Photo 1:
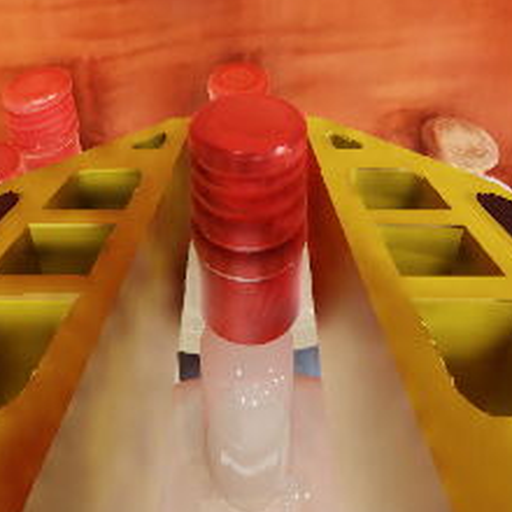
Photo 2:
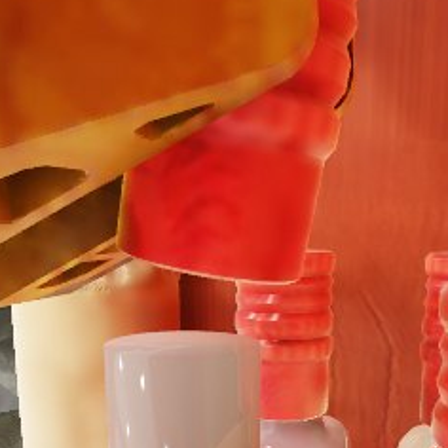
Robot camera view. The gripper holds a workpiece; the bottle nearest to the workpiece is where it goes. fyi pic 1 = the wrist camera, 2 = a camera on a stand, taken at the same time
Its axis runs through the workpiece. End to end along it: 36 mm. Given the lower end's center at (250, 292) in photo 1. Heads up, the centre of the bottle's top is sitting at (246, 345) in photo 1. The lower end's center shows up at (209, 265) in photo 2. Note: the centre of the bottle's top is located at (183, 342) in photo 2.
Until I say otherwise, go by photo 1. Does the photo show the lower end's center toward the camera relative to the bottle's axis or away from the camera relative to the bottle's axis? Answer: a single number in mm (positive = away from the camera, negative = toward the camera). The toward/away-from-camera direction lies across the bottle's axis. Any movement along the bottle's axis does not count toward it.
3.7
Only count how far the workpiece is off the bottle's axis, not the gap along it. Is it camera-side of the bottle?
No.
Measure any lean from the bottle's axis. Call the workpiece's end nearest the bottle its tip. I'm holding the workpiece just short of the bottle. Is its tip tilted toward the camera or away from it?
Toward the camera.
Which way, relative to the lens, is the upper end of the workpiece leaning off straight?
Away from the lens
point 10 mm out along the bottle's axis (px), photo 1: (245, 310)
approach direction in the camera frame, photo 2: [0.00, 0.97, 0.25]
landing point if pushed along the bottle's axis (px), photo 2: (210, 345)
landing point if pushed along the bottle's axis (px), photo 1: (250, 323)
